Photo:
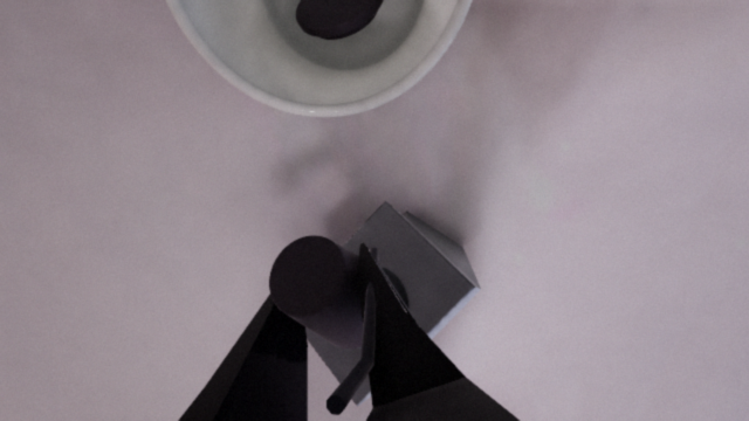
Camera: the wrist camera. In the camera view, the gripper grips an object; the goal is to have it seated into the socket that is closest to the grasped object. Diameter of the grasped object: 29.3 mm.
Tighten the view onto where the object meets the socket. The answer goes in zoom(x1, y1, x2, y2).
zoom(280, 191, 510, 421)
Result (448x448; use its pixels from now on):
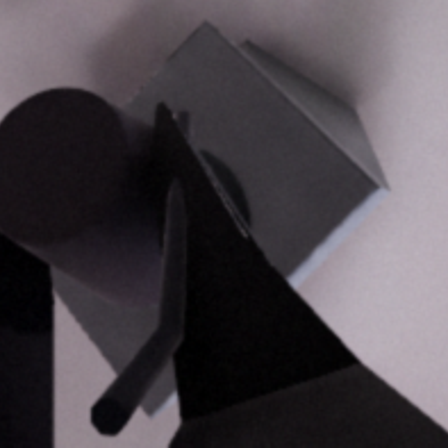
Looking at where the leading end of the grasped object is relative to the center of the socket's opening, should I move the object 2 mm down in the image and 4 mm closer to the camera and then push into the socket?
No. That move goes the wrong way. Swing the object's rear end 12 degrees down in the image, pivoting on its leading end. Shift the object 2 mm down in the image and 4 mm farther from the camera. Then push it straight in.
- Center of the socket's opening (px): [172, 224]
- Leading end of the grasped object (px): [141, 217]
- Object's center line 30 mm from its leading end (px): [65, 171]
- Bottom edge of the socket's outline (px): [175, 310]
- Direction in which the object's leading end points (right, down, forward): [0.29, 0.42, 0.86]
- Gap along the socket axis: 28 mm
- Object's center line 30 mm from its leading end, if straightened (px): [58, 219]
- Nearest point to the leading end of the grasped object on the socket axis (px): [118, 227]
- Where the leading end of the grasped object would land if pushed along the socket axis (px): [191, 215]
